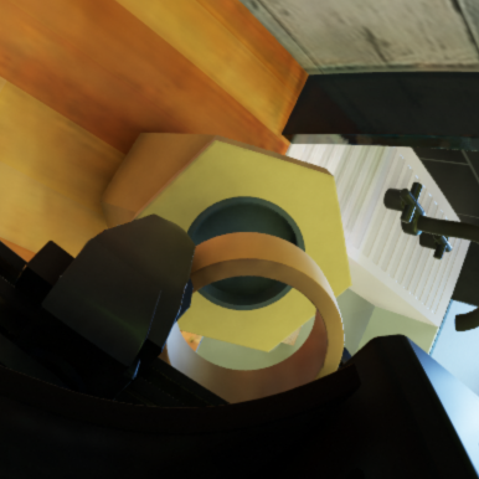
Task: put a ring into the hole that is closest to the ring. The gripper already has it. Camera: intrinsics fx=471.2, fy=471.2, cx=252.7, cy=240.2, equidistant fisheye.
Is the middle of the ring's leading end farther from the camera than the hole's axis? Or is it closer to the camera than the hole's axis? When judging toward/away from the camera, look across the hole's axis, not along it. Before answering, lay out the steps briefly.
Leading end at (245, 313), hole at (244, 256)
Gap along the axis ≈ 68.8 mm
Pushed straight in, it lands at (241, 222)
Its miss has a component of 33.9 px closer to the camera
Scale that way ≈ 2.54 px/mm
Offset = 33.9 / 2.54 = 13.3 mm
Answer: Closer
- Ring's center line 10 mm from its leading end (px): (246, 335)
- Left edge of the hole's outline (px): (188, 259)
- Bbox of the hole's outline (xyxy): [188, 202, 299, 305]
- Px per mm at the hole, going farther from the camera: 2.5
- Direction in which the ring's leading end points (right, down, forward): [-0.03, -0.35, 0.94]
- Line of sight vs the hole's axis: 22 degrees
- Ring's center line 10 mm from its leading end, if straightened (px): (247, 335)
